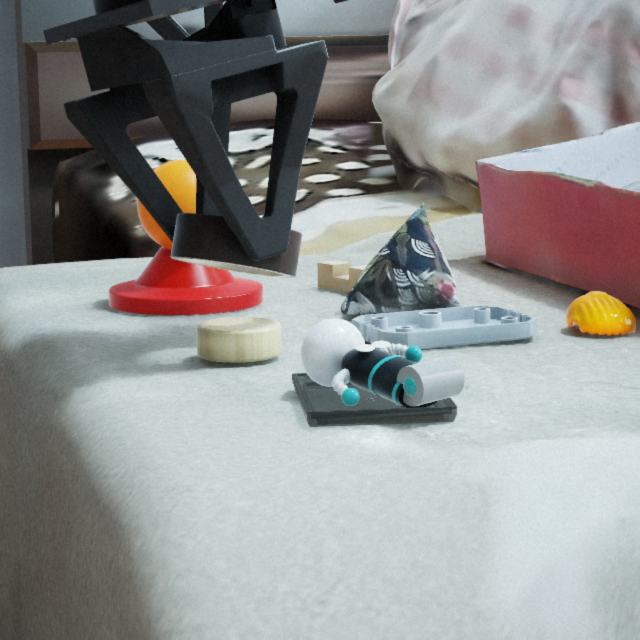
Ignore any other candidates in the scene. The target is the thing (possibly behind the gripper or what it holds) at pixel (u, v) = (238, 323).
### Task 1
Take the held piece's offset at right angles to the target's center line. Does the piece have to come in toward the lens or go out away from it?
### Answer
in

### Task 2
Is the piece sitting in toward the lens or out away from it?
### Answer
out

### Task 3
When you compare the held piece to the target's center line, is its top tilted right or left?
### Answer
right

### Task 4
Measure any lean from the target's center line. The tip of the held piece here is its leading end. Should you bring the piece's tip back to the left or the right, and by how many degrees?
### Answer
The right, 10°

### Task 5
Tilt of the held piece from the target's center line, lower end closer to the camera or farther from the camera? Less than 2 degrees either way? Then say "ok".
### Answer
closer

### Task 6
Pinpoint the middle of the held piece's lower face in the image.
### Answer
[233, 267]

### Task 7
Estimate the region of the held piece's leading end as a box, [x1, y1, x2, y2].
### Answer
[170, 256, 295, 278]

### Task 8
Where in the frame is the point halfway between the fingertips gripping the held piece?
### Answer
[236, 257]

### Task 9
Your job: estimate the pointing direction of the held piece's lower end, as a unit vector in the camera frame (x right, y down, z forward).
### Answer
[-0.15, 0.99, -0.04]

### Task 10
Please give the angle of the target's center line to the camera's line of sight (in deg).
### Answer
80 degrees

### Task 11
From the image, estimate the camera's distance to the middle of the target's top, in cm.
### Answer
66.2 cm

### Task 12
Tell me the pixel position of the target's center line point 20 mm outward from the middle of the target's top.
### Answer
[237, 272]

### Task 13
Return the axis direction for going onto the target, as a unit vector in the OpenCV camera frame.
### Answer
[0.02, 0.98, 0.18]

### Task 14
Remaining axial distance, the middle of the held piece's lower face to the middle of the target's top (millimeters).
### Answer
20.4 mm

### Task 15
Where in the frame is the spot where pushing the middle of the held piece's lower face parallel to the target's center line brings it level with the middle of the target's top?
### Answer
[234, 319]
